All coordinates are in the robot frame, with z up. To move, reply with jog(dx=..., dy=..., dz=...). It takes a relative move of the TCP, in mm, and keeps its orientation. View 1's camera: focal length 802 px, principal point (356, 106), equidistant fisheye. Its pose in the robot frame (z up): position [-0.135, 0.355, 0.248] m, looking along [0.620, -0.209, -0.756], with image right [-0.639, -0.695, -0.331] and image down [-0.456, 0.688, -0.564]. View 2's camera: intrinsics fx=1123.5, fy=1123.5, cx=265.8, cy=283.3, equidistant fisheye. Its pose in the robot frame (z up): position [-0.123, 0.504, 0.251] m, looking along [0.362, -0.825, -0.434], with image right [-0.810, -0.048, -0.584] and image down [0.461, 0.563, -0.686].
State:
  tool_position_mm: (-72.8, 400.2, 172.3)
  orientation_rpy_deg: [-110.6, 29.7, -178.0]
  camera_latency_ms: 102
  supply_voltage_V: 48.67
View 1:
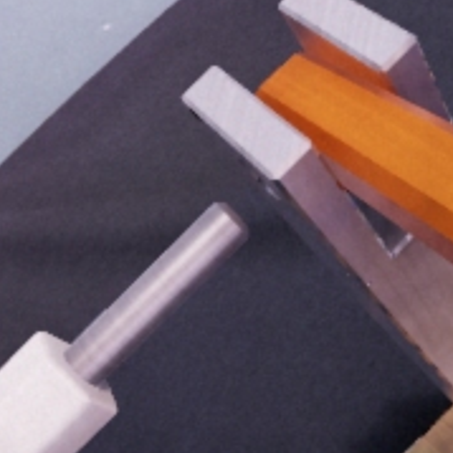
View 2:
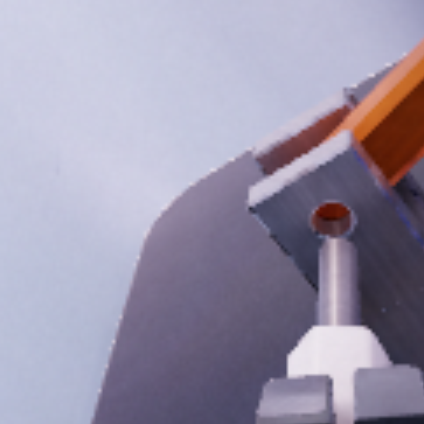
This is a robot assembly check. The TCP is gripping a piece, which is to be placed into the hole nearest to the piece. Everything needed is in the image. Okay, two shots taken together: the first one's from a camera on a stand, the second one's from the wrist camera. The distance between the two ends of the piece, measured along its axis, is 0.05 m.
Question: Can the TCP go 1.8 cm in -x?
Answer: jog(dx=-18.0, dy=0.0, dz=0.0)

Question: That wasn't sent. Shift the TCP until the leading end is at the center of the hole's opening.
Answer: jog(dx=-0.7, dy=-5.1, dz=2.6)
